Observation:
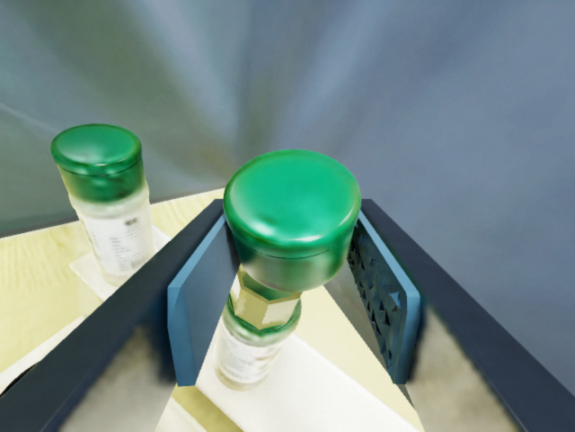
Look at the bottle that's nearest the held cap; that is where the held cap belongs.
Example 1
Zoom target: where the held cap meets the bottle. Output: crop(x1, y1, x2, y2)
crop(200, 110, 440, 350)
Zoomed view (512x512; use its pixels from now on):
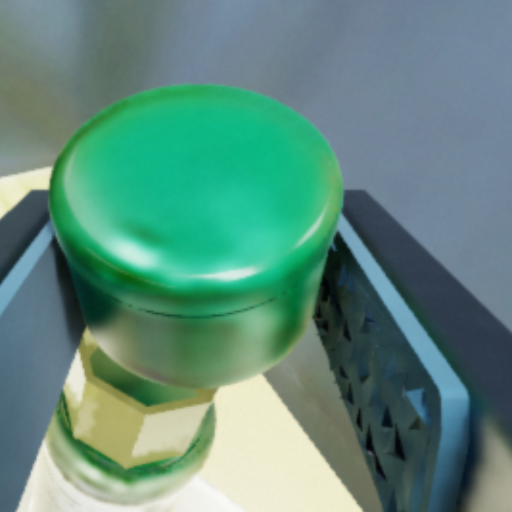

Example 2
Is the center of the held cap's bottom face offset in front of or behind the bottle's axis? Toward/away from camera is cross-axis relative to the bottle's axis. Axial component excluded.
In front

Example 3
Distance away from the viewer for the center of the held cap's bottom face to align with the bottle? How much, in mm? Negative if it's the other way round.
3

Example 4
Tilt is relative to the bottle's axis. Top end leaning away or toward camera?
toward

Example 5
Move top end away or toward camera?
away
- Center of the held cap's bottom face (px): [197, 281]
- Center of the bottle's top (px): [155, 338]
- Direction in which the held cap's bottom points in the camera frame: [0.03, 0.65, 0.76]
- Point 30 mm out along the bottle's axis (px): [195, 216]
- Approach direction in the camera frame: [-0.22, 0.69, 0.69]
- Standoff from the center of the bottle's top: 20 mm
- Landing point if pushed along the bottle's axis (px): [169, 356]
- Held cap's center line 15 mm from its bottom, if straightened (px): [224, 208]
